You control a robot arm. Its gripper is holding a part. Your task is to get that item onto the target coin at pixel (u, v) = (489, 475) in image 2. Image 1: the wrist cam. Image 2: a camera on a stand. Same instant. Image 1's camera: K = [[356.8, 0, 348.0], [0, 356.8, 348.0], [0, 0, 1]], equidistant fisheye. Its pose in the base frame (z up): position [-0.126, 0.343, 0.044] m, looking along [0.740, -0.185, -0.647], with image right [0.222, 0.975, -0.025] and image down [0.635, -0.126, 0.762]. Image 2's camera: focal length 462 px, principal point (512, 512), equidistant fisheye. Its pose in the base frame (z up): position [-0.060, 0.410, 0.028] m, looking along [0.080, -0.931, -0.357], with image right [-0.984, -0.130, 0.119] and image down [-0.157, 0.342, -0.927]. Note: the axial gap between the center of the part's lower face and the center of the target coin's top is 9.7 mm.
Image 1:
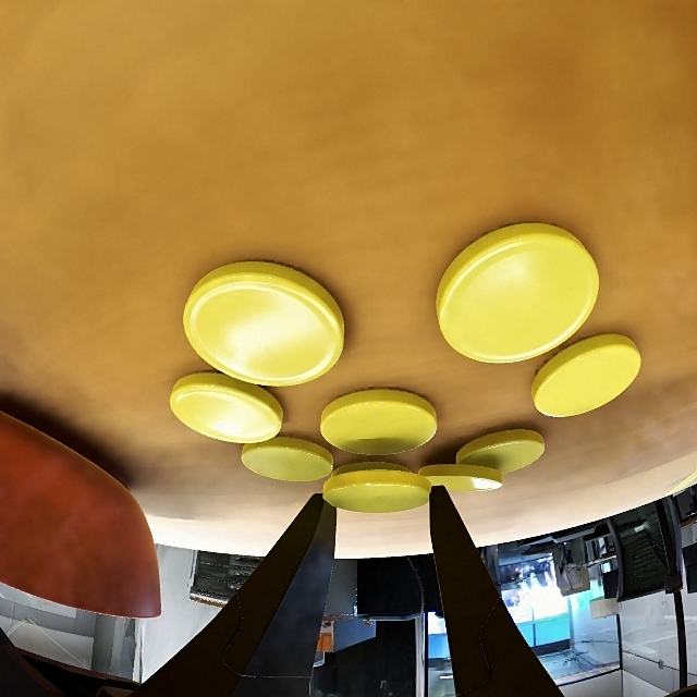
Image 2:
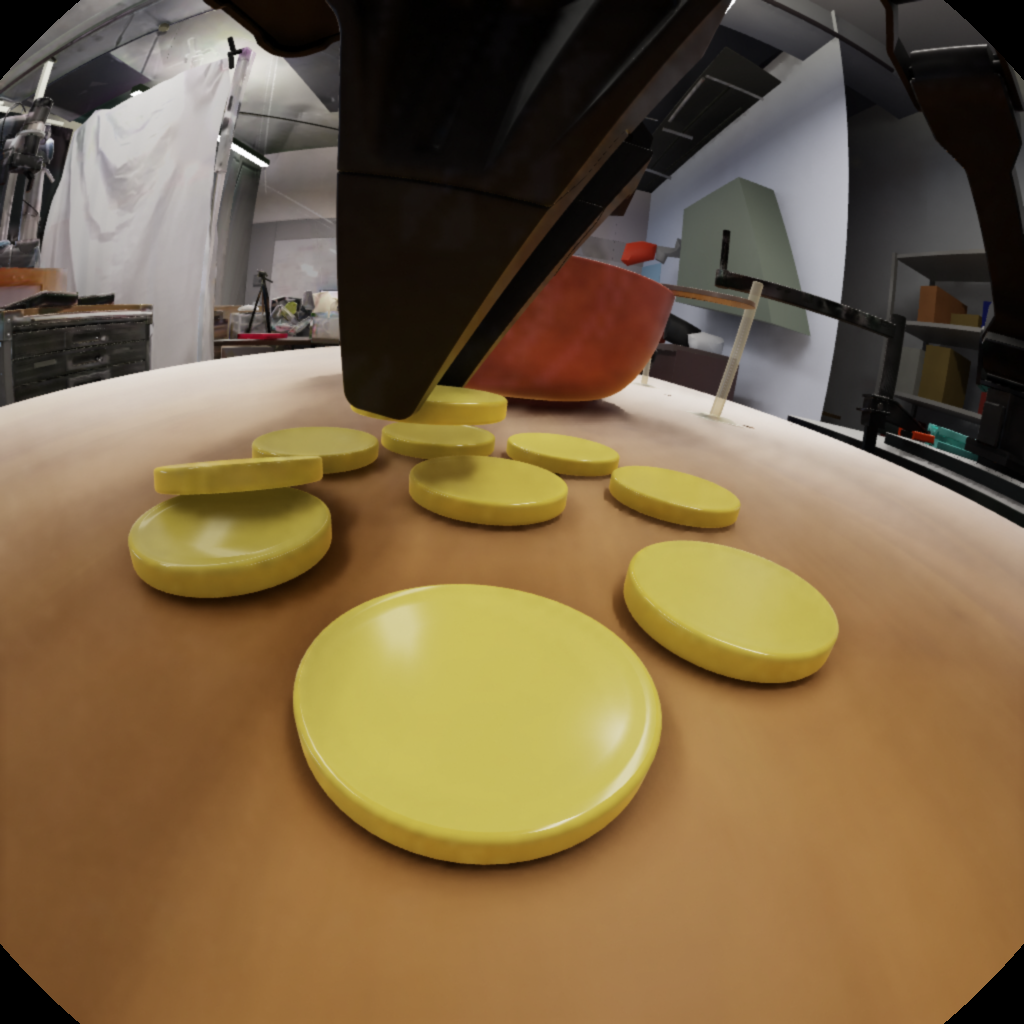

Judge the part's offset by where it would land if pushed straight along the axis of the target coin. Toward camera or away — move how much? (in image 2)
5.1 mm toward the camera.
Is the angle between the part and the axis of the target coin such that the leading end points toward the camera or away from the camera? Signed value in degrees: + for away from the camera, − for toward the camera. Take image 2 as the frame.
-1
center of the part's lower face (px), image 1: (377, 487)
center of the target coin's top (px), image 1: (378, 433)
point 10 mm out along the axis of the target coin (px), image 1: (379, 471)
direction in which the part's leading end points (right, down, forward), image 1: [0.04, -0.77, 0.64]
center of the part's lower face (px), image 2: (428, 411)
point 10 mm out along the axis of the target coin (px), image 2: (495, 420)
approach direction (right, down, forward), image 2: [-0.12, 0.93, 0.36]
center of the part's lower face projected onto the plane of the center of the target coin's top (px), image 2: (424, 462)
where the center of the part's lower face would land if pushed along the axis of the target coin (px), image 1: (377, 454)
